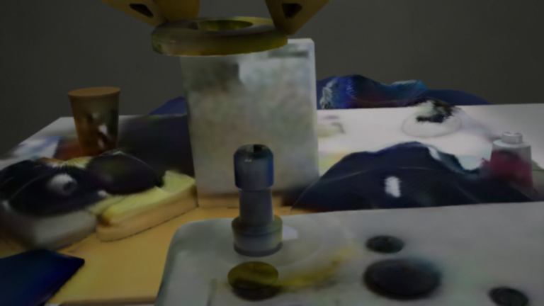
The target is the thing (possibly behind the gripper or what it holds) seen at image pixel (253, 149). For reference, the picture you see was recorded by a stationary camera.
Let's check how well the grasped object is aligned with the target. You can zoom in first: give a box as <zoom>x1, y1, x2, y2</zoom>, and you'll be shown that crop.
<zoom>100, 0, 330, 230</zoom>
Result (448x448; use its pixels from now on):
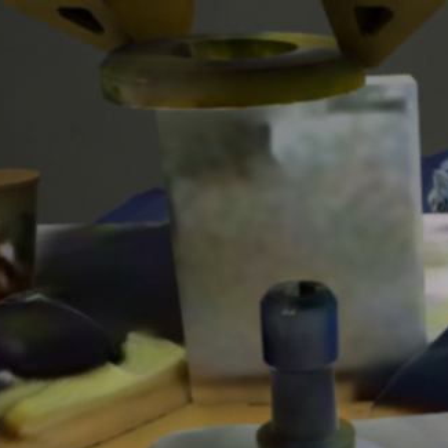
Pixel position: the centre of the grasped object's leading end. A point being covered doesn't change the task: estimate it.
(234, 88)
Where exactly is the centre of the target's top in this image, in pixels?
(299, 290)
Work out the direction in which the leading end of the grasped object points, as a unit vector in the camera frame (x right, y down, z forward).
[0.03, 0.94, 0.34]
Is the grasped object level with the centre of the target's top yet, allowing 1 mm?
No
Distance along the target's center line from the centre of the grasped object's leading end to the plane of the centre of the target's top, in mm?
27.9 mm
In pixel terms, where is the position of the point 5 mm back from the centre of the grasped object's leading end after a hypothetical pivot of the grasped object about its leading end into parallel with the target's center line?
(232, 52)
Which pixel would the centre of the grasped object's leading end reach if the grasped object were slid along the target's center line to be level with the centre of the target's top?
(245, 279)
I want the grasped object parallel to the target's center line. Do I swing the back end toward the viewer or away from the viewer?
Away
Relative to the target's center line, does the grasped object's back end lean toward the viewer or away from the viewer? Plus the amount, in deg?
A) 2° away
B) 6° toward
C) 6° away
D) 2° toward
D
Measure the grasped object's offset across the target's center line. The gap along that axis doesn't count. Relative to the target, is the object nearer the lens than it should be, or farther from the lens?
Farther
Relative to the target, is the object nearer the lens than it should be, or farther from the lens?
Farther
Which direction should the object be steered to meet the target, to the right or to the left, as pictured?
It should be steered to the right.
